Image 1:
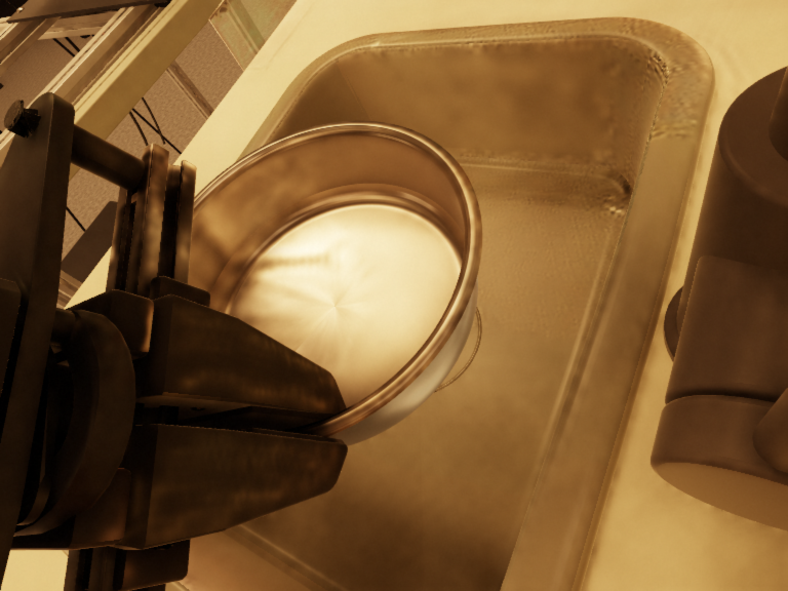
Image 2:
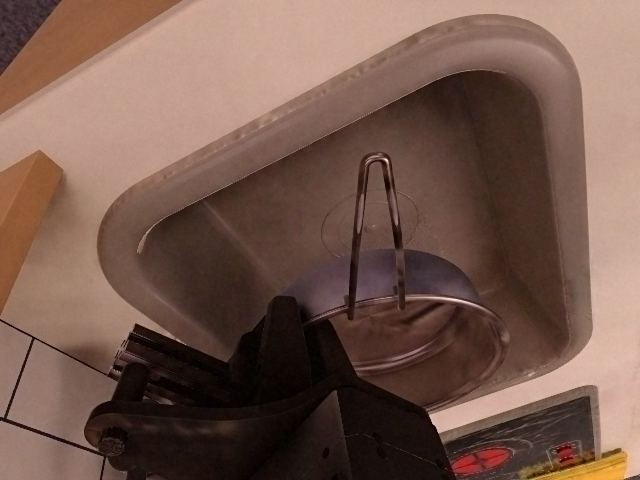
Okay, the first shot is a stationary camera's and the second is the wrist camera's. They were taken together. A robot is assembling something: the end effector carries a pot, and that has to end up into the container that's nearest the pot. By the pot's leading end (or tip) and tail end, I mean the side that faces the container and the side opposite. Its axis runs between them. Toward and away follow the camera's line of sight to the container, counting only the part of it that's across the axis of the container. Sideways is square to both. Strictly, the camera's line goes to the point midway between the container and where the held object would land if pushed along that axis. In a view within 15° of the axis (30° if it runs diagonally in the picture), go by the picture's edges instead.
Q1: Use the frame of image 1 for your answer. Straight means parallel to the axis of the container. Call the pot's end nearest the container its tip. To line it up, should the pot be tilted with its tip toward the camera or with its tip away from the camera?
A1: Tilt it 2° with its tip toward the camera.
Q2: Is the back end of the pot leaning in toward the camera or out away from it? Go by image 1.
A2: toward
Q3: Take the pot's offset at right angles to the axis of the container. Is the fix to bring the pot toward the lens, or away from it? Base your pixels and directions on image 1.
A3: Away from the lens, 19.1 mm.
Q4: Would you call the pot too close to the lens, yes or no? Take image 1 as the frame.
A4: Yes
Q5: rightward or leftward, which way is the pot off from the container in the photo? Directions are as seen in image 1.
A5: leftward
